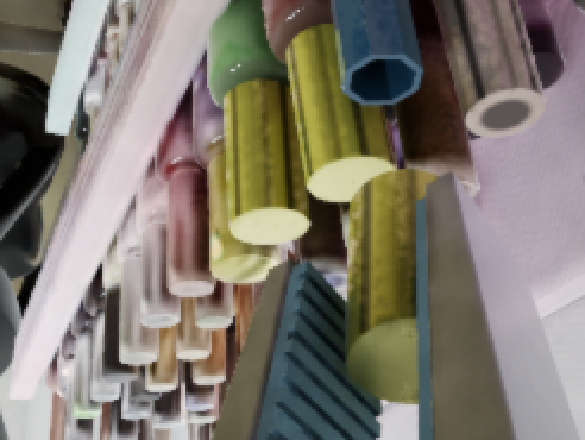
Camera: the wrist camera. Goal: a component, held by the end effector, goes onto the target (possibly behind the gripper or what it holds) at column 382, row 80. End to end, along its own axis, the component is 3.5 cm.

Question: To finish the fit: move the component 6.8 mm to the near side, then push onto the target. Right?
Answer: Not yet. Swing the component's rear end 4.0 degrees right and 22.4 degrees to the far side, pivoting on its leading end. Then make that move, and guide it straight on.
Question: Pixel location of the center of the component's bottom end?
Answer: [405, 212]
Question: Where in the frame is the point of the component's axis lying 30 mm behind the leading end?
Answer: [413, 338]
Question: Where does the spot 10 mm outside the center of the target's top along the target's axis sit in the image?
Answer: [389, 122]
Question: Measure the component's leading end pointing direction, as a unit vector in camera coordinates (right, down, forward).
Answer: [-0.03, -0.63, 0.77]
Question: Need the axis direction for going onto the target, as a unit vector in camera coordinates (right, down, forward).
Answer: [-0.14, -0.87, 0.47]
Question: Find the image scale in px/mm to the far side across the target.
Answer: 3.2
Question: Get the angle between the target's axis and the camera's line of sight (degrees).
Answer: 51.6 degrees
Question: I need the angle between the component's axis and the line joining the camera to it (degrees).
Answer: 40.0 degrees
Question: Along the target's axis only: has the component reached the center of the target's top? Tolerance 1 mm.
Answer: No
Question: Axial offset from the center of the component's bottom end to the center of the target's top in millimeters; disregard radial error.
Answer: 25.9 mm
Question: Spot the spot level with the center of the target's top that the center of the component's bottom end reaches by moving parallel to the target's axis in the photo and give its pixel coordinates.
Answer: [386, 101]
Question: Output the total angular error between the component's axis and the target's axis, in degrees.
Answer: 22.8 degrees
